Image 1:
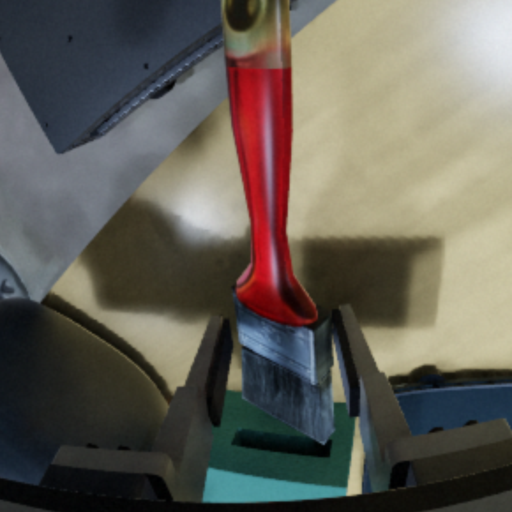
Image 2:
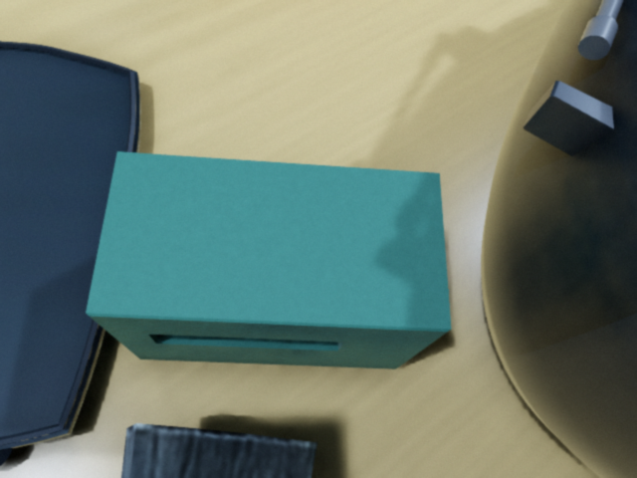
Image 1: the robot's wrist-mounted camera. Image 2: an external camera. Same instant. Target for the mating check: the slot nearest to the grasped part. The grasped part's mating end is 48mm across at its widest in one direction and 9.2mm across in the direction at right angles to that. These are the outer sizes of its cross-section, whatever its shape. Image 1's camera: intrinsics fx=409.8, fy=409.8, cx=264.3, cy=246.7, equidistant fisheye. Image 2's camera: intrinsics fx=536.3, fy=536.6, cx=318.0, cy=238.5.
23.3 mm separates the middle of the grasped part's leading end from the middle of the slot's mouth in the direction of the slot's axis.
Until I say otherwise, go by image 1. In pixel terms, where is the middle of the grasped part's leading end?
(286, 414)
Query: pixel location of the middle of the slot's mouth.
(281, 443)
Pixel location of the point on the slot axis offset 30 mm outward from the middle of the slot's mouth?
(277, 405)
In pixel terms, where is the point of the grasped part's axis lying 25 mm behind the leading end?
(283, 382)
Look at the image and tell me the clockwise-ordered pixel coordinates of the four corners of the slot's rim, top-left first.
(237, 427), (332, 439), (329, 458), (230, 445)
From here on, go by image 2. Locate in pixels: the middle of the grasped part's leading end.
(227, 434)
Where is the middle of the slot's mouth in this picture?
(247, 342)
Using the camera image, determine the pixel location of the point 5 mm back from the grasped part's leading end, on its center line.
(225, 455)
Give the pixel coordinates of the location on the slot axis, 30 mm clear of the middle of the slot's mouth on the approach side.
(239, 463)
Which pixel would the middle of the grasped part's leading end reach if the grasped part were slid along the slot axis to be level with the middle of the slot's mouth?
(235, 343)
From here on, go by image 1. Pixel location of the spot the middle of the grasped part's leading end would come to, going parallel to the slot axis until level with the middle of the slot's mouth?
(288, 442)
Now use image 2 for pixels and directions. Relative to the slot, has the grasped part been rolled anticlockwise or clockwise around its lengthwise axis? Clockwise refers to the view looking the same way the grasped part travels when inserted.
Clockwise
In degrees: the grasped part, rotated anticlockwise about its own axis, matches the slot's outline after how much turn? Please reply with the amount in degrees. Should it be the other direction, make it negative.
25.4
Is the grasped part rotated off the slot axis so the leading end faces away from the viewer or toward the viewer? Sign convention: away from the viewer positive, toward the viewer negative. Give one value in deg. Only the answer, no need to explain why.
5.4
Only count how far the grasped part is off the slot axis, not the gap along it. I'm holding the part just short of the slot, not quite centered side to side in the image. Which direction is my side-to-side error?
Leftward.
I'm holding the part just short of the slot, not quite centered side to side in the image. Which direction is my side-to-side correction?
Rightward.
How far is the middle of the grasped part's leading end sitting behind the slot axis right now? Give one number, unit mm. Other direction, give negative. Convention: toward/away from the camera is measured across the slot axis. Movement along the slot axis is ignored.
1.1
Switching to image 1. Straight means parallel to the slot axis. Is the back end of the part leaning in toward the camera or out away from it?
toward
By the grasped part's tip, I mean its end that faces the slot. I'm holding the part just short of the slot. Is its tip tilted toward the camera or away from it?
Away from the camera.
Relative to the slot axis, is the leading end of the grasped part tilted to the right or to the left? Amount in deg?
0.6 degrees right
